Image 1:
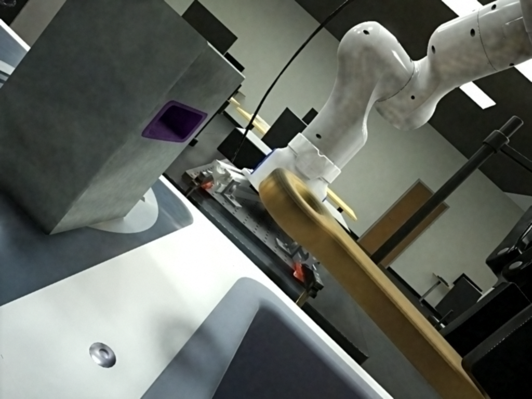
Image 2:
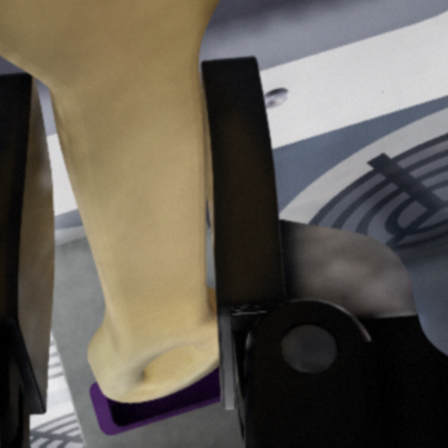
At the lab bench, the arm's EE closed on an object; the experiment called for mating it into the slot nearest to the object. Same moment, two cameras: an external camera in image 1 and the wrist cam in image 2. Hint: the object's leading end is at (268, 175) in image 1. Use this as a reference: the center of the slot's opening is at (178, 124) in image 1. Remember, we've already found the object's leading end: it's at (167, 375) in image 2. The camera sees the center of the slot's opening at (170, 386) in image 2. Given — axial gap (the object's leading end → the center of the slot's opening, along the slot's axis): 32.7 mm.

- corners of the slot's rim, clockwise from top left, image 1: (171, 104), (204, 116), (183, 140), (145, 134)
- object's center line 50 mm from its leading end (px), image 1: (372, 293)
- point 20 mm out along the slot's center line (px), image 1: (221, 166)
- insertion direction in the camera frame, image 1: [-0.72, -0.69, 0.07]
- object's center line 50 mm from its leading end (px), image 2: (149, 251)
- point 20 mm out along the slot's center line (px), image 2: (166, 358)
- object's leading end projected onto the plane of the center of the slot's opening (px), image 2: (172, 420)
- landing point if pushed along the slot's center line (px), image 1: (196, 106)
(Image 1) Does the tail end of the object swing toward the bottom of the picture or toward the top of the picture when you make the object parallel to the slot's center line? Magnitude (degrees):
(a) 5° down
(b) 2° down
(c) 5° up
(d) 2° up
c
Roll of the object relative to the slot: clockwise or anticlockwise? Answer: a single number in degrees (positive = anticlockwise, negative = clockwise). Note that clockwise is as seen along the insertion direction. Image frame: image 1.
6
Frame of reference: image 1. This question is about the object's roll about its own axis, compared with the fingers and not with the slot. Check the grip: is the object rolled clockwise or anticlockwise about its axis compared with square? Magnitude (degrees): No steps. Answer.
anticlockwise, 21°
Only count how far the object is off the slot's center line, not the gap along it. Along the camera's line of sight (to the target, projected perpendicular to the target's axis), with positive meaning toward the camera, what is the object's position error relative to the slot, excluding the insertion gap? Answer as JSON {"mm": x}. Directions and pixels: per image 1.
{"mm": -0.7}
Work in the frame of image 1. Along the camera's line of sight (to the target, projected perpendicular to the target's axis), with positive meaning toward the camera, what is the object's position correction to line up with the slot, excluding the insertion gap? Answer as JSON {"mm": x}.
{"mm": 0.7}
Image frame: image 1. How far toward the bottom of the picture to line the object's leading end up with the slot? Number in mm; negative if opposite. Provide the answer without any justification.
8.3
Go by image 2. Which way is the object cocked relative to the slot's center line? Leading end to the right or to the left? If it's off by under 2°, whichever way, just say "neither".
neither
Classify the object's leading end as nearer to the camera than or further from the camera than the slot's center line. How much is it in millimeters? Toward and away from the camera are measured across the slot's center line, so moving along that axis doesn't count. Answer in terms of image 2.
nearer, 8.4 mm
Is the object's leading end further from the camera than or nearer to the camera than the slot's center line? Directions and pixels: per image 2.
nearer
